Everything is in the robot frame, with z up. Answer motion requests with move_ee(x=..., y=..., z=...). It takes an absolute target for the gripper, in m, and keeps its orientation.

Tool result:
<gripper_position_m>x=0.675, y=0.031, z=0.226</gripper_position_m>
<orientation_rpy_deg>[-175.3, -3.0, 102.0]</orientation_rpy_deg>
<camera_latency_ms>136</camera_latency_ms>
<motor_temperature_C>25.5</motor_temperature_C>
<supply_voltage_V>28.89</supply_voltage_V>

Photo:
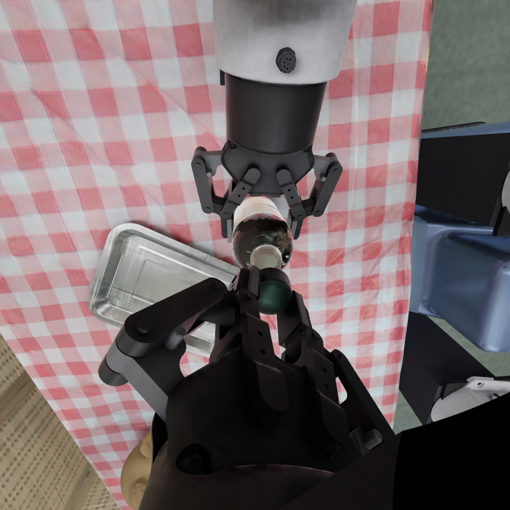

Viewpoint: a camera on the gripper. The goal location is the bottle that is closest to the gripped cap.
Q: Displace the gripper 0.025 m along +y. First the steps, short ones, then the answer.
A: Now at x=0.675, y=0.031, z=0.226
Move by x=0.000, y=0.025, z=0.000
x: 0.675 + 0.000 = 0.675
y: 0.031 + 0.025 = 0.056
z: 0.226 + 0.000 = 0.226
So: move_ee(x=0.675, y=0.056, z=0.226)

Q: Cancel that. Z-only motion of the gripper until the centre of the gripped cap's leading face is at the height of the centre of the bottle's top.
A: move_ee(x=0.675, y=0.031, z=0.197)
